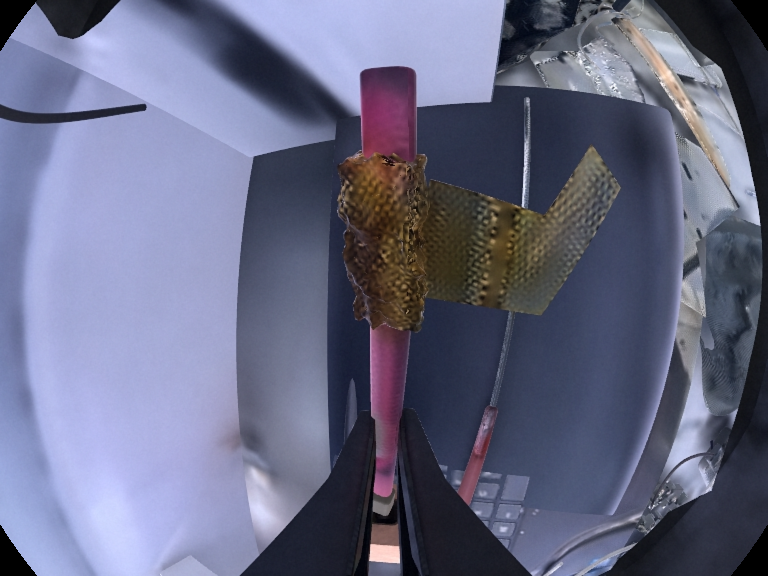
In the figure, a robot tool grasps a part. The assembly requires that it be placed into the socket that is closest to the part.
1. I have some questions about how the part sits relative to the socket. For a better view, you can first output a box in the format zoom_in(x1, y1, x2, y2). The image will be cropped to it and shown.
zoom_in(330, 450, 430, 550)
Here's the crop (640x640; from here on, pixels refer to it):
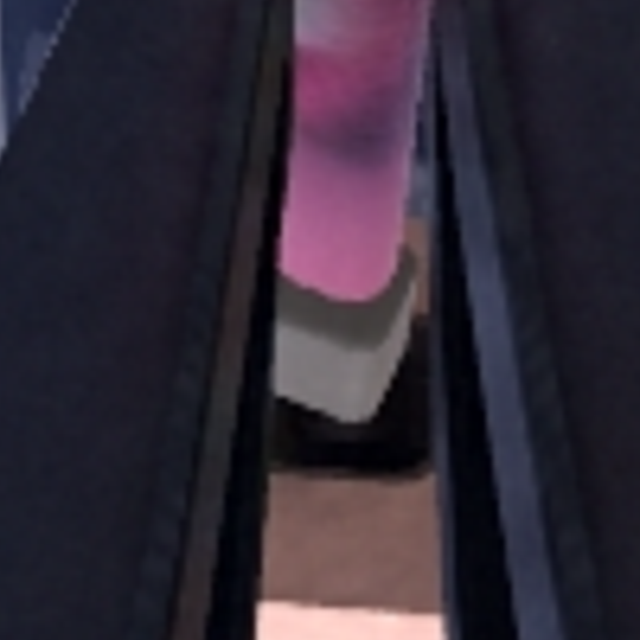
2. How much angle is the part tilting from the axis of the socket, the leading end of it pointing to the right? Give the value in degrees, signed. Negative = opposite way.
-2
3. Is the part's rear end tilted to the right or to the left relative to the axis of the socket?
right
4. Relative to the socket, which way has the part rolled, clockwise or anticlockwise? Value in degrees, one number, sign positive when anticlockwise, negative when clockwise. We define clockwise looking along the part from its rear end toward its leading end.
-18
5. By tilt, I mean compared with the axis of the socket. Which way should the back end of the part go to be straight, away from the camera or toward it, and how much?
Away from the camera, 5 degrees.
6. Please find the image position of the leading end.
(334, 361)
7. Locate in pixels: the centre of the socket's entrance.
(344, 391)
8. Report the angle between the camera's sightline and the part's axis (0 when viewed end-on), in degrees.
17°
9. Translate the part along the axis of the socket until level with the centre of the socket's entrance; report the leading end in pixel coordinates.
(337, 393)
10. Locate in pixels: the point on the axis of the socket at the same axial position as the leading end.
(341, 359)
